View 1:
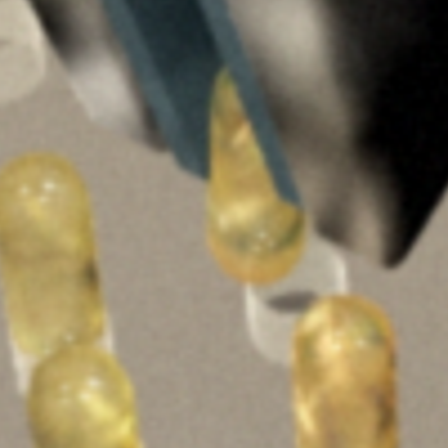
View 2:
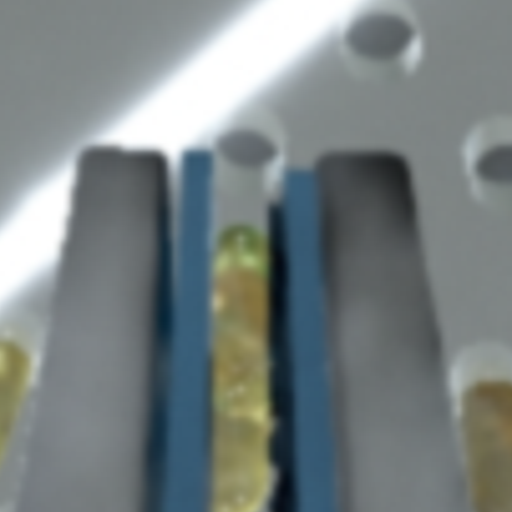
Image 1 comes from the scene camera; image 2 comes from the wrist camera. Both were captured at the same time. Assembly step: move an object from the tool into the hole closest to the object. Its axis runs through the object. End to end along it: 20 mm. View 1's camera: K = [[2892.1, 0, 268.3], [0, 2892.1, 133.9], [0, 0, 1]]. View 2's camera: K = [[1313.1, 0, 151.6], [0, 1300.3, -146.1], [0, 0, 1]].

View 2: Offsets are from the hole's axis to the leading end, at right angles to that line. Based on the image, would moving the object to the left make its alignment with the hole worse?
No
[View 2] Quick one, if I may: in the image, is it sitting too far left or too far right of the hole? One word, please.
right
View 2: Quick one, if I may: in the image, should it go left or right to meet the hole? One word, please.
left
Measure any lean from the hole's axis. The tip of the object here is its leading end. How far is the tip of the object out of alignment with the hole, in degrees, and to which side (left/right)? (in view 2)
5 degrees, left
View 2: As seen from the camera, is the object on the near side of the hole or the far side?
far
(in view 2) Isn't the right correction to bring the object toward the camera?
Yes
